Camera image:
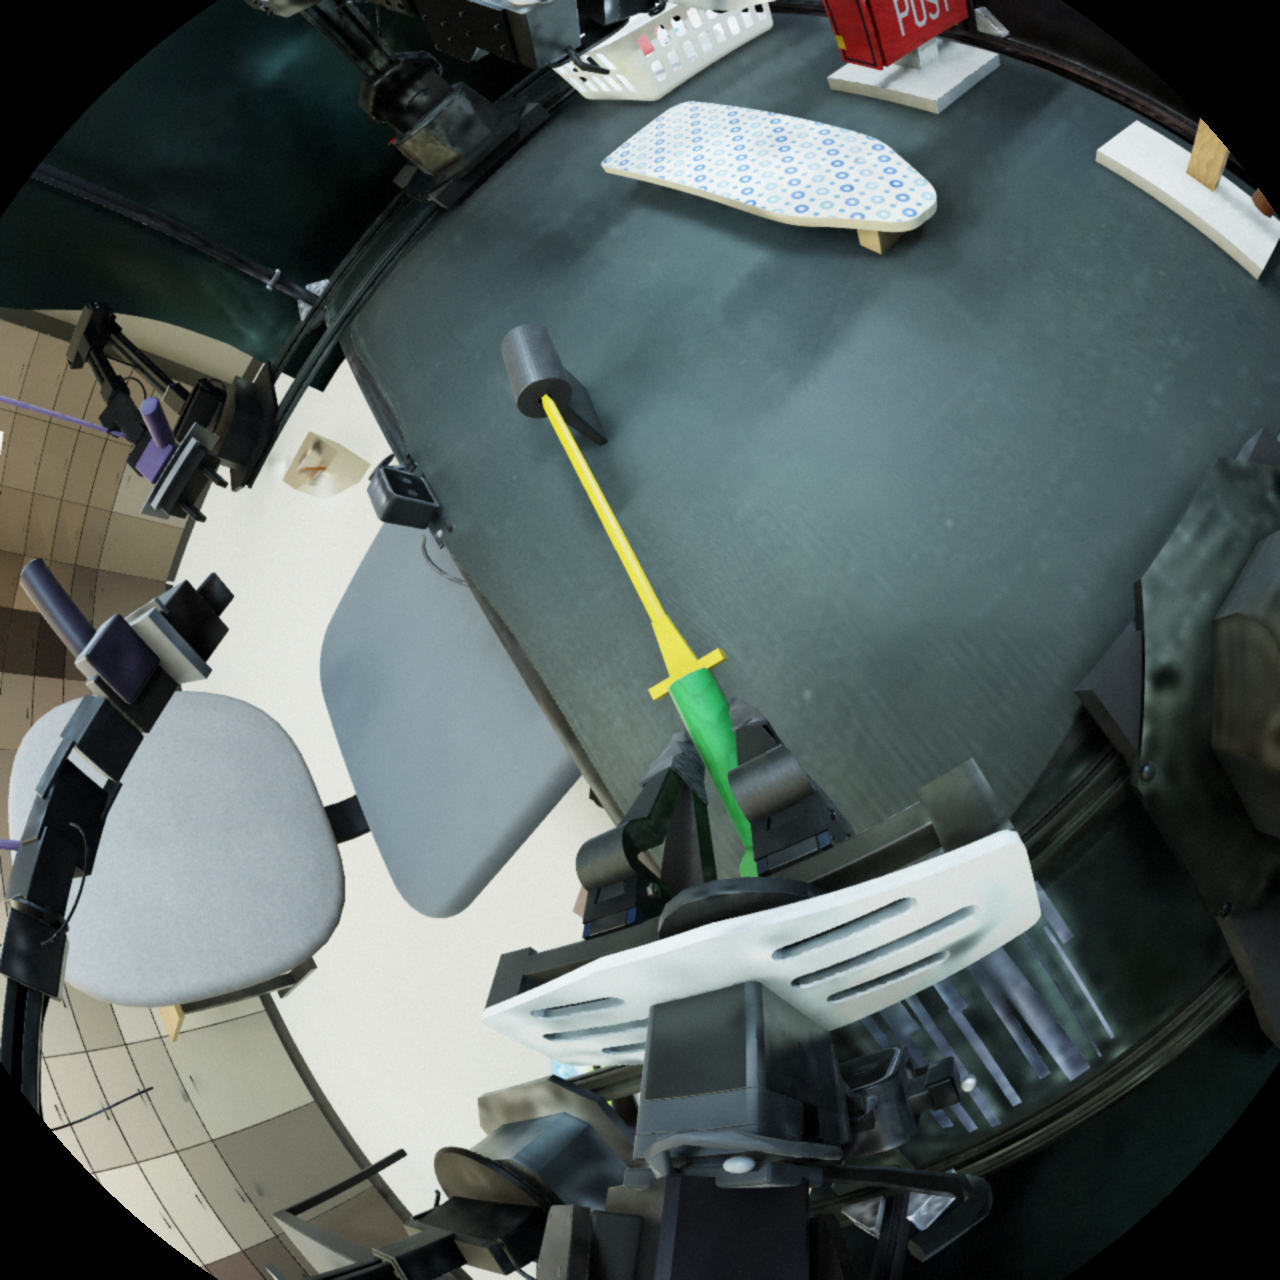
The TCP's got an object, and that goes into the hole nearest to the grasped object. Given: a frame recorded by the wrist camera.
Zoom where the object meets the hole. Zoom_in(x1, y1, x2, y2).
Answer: zoom_in(490, 340, 590, 440)
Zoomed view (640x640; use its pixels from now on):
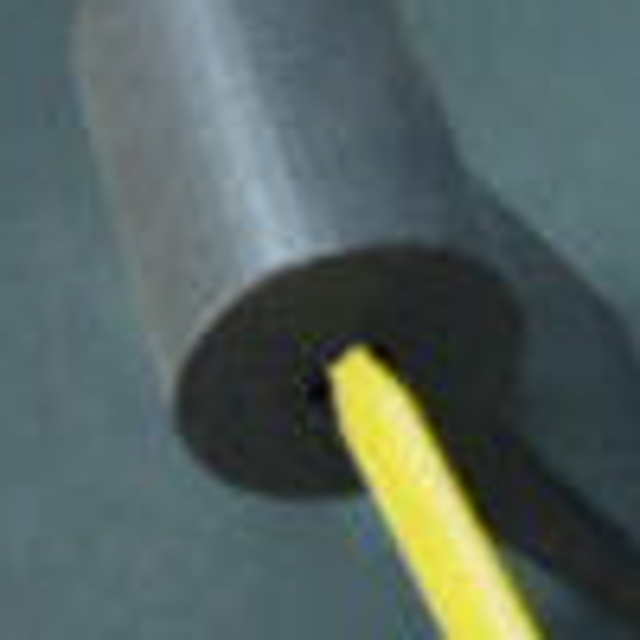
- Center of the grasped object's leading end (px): [345, 358]
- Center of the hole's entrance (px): [351, 377]
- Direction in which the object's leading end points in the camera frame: [-0.42, -0.86, 0.29]
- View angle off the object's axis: 45°
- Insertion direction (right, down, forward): [-0.32, -0.91, 0.27]
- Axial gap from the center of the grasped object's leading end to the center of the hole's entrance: 4.1 mm
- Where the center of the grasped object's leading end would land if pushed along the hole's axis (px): [334, 327]

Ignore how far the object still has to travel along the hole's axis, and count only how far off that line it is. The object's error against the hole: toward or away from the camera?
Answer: Toward

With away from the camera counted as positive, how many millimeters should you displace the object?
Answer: 6.7 mm
